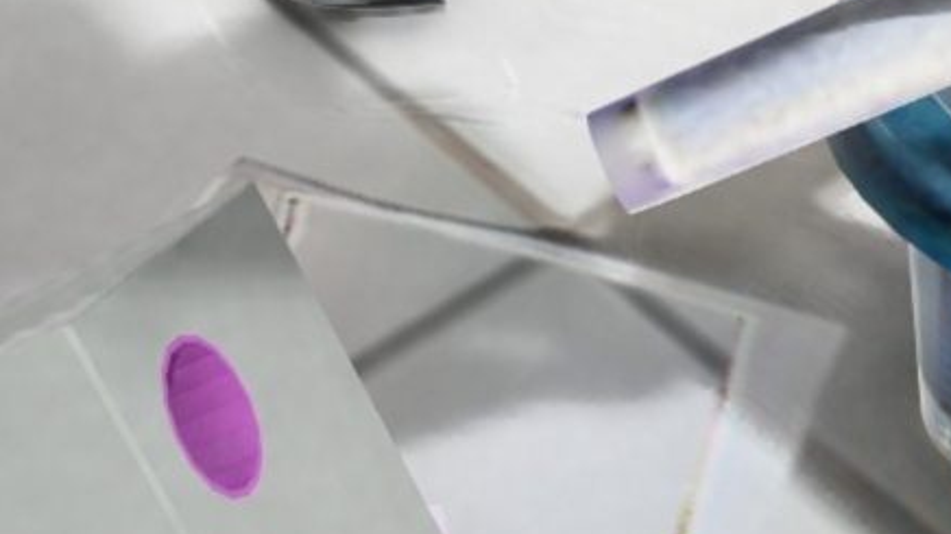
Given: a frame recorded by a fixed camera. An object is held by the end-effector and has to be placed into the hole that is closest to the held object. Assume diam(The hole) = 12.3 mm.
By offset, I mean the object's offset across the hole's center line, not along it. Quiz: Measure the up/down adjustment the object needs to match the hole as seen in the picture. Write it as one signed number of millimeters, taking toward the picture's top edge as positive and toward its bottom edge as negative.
-5 mm
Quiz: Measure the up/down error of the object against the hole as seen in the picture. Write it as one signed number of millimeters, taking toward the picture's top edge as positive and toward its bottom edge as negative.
+5 mm
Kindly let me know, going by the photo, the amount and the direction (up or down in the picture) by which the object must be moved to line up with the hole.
Down, 5 mm
